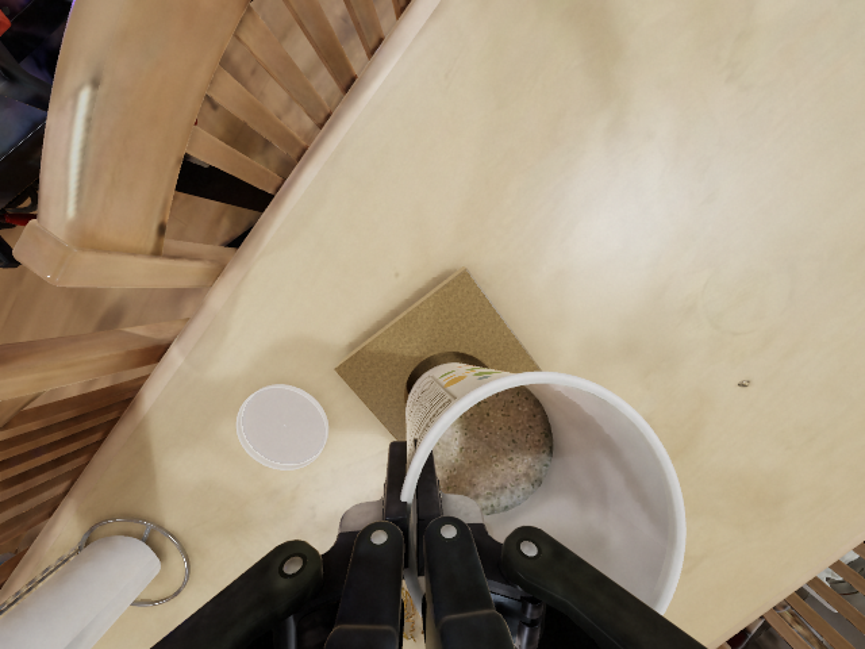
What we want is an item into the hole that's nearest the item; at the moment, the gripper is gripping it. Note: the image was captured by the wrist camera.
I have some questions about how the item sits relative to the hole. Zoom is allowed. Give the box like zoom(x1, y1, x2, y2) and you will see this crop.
zoom(260, 199, 710, 649)
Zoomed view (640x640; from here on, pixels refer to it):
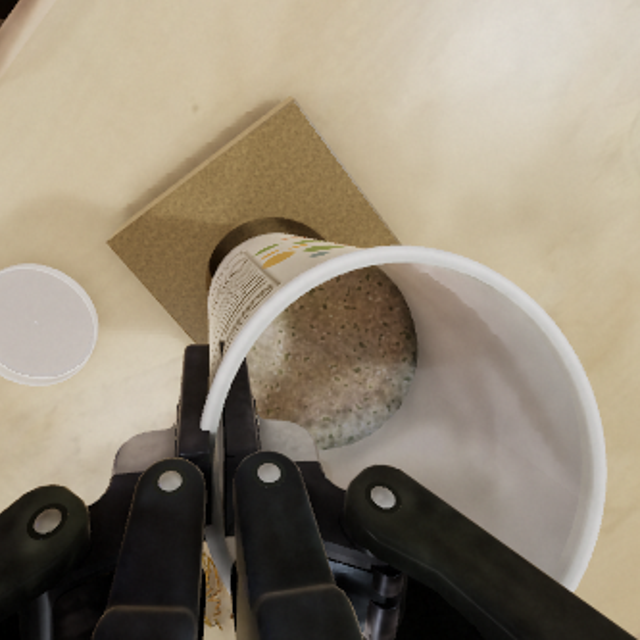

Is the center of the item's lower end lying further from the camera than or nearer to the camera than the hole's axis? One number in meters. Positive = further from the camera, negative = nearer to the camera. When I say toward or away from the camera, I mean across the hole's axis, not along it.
+0.0012

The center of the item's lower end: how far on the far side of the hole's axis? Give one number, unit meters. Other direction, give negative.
+0.0012

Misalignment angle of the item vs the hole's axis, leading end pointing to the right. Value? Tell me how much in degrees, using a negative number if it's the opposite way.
-7.2

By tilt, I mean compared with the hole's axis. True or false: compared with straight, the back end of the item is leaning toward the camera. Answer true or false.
true
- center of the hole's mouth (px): (273, 282)
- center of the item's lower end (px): (278, 304)
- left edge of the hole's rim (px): (205, 292)
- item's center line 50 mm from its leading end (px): (294, 324)

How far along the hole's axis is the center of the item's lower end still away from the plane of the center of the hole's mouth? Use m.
Unclear at this size: about 0.0070 to 0.0380 m. A closer look would help.
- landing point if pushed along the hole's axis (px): (275, 283)
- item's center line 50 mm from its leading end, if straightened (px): (286, 354)
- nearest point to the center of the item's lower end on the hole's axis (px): (276, 302)
